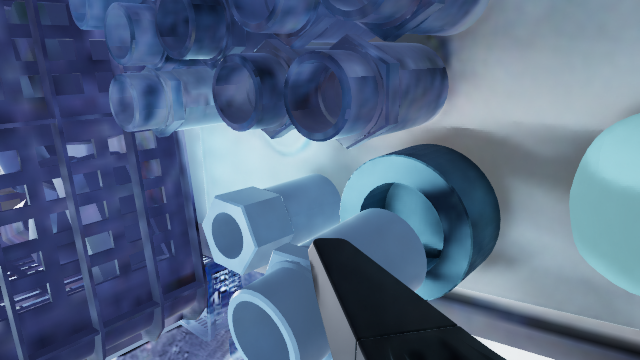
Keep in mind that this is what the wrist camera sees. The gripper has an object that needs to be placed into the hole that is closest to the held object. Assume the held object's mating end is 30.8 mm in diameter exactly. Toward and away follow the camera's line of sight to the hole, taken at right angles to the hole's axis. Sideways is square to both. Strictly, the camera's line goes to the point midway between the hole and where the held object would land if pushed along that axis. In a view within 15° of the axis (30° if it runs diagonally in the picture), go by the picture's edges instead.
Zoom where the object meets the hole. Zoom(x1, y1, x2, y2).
zoom(220, 0, 580, 360)
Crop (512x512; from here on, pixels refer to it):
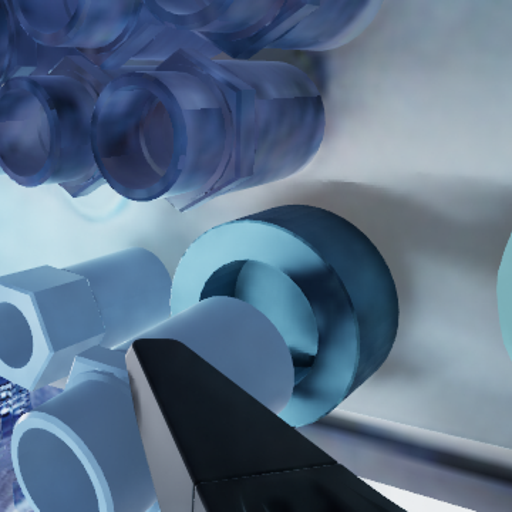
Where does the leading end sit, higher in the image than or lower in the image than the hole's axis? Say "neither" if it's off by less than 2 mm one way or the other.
lower
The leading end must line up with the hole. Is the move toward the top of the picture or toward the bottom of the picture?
up
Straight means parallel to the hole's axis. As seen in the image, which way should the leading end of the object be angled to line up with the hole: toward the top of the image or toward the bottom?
bottom
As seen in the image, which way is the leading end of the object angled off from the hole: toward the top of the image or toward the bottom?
top
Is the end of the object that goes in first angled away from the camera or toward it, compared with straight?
toward
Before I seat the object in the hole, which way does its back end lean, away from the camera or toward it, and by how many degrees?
Away from the camera, by 3.0 degrees.
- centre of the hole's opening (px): (253, 326)
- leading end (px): (235, 358)
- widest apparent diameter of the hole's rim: 140 px
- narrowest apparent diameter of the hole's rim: 111 px
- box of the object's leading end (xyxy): [182, 294, 296, 419]
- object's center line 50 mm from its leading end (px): (80, 466)
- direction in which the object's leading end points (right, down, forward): [0.65, -0.27, 0.70]
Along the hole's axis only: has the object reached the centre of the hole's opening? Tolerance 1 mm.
no
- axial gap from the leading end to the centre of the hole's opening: 12 mm
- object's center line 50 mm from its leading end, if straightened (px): (81, 451)
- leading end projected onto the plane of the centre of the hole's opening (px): (262, 342)
